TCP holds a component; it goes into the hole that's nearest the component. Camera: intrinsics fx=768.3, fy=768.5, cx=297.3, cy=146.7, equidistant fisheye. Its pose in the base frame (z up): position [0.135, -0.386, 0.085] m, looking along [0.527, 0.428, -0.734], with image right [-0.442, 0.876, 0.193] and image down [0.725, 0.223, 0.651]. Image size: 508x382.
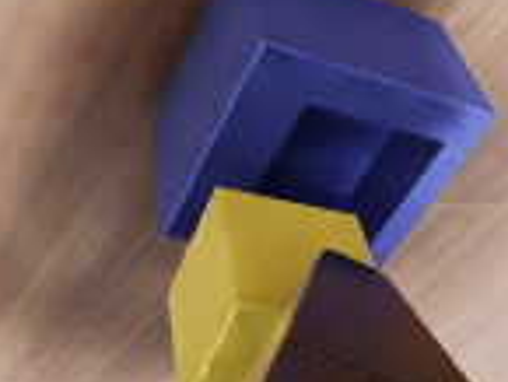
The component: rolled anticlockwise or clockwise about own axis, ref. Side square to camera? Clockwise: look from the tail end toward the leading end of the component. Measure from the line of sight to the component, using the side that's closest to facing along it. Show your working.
Across its leading end, its midline runs from (189, 242) to (326, 266)
Square to the camera, that would run from (187, 271) to (332, 238)
So it's rolled about 31° clockwise
Answer: clockwise

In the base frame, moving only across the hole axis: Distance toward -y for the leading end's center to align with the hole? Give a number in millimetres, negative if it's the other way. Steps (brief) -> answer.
Move to the right ≈ 16.3 mm, along [-0.61, 0.79, 0.00]
Move further from the camera ≈ 0.2 mm, along [0.79, 0.61, 0.00]
y: 16.3 × 0.79 + 0.2 × 0.61 = 13.0 mm
Answer: -13.0

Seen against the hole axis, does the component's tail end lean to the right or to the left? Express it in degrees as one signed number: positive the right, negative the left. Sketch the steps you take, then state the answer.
Leading end at (260, 255)
10 mm back along its center line: (270, 299)
If it were straight, that would be at (270, 303)
The difference has a component of 0.9 px to the right
At about 6.42 px/mm, that's 0.9 / 6.42 = 0.1 mm
Its tail end leans asin(0.1 / 10) = 1° that way, so its leading end points to the left
Answer: 1

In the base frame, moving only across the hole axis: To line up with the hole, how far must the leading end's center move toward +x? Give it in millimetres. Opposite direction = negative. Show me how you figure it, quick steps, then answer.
Move to the right ≈ 16.3 mm, along [-0.61, 0.79, 0.00]
Move further from the camera ≈ 0.2 mm, along [0.79, 0.61, 0.00]
x: 16.3 × -0.61 + 0.2 × 0.79 = -9.8 mm
Answer: -9.8

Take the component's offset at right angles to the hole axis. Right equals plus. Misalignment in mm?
-16.3 mm

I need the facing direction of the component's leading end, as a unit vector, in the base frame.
[0.07, 0.03, -1.00]

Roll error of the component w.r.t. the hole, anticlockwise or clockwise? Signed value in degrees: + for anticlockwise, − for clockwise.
2

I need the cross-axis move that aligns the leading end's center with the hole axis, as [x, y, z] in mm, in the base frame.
[-9.7, 13.1, 0.0]

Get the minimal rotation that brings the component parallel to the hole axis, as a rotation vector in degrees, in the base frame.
[-2, 4, 0]
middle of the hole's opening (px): (340, 183)
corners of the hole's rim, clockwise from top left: (306, 102), (446, 143), (367, 248), (235, 222)
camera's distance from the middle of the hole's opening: 13.4 cm
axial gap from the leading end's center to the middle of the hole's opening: 11.2 mm
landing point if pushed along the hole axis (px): (249, 207)
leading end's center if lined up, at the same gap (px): (355, 230)
